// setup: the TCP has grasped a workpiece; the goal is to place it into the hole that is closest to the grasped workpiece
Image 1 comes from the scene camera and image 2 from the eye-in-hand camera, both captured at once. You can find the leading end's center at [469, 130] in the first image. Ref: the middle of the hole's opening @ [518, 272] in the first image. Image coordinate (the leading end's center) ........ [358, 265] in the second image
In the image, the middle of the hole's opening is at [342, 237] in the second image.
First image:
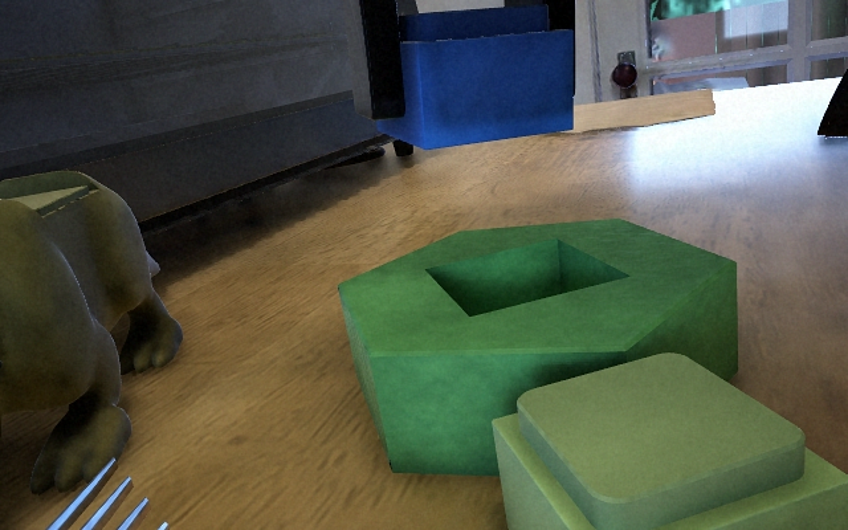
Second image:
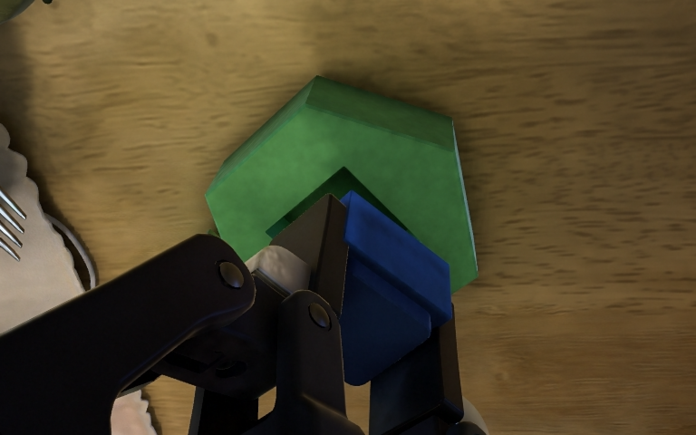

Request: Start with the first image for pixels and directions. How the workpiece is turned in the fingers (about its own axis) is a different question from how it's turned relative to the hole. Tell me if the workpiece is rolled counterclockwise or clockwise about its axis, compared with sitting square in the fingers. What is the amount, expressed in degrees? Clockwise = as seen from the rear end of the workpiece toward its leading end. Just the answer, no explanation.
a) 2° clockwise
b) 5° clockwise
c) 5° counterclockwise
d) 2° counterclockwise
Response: c
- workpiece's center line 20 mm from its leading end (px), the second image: [352, 320]
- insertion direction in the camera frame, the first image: [0.16, 0.94, 0.30]
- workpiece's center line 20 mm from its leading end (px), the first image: [464, 32]
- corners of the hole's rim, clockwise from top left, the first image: [424, 269], [556, 238], [631, 276], [469, 317]
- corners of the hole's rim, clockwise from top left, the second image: [264, 231], [343, 165], [422, 243], [342, 301]

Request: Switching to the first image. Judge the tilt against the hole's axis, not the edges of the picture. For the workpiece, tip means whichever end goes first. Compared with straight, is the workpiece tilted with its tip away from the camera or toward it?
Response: It's tilted with its tip away from the camera.

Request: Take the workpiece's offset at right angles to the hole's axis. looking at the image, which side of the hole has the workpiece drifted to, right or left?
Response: left
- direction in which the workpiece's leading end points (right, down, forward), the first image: [0.07, 0.94, 0.34]

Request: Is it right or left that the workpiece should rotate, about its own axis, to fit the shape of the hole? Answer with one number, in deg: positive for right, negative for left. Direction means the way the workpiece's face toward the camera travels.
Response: -5

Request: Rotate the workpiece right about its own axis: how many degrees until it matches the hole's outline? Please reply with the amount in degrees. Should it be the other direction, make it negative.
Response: -5

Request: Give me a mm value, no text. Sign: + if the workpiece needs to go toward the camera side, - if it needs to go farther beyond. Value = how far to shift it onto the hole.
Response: 10.7

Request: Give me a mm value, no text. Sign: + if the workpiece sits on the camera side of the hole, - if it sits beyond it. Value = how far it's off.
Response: -10.7
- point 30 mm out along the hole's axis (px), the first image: [501, 131]
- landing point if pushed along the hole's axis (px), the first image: [486, 260]

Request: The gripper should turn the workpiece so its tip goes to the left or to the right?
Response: So the tip goes to the right.

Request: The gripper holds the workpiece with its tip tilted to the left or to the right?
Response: The tip is tilted to the left.
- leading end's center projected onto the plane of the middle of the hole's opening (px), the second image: [366, 207]
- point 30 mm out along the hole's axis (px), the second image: [331, 298]
